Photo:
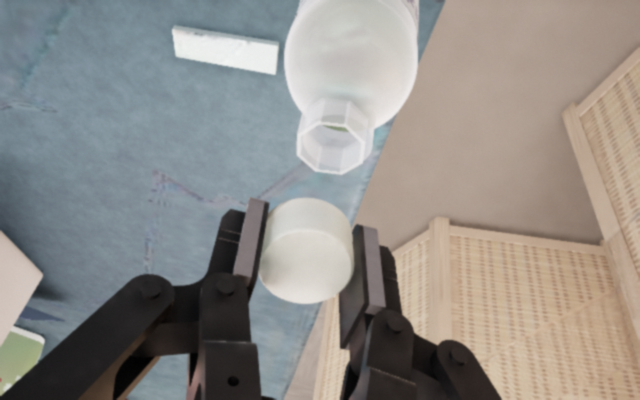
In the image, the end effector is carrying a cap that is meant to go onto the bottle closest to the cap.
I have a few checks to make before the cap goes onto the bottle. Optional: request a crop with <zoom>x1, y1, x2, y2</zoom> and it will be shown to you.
<zoom>200, 50, 440, 290</zoom>
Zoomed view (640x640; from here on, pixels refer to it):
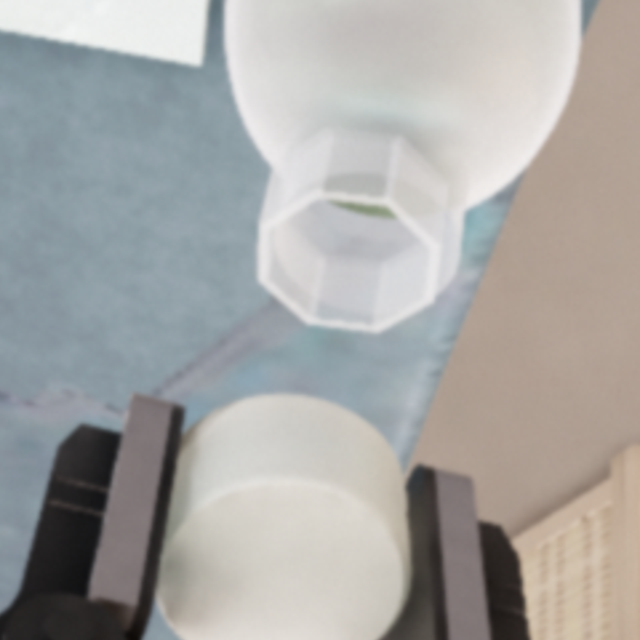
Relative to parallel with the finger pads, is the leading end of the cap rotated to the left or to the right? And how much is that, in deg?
0 degrees
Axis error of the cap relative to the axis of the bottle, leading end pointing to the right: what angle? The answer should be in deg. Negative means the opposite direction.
-6
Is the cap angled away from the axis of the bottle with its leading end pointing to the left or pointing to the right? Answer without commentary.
left
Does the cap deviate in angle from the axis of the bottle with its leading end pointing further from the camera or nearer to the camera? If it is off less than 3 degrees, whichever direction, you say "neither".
further
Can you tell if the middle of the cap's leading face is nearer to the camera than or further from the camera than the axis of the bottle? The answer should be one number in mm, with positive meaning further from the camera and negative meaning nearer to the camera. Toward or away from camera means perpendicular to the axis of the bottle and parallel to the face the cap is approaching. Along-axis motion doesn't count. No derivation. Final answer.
13.3
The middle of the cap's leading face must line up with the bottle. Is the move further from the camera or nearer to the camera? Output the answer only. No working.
nearer
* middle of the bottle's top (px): (348, 264)
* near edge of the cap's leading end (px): (295, 394)
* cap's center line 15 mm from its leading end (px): (281, 573)
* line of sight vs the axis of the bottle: 43 degrees
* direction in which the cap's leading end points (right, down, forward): [-0.02, -0.52, 0.85]
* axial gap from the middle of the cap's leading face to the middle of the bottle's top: 31.3 mm
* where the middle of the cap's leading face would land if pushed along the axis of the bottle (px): (313, 328)
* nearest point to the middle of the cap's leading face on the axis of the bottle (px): (318, 437)
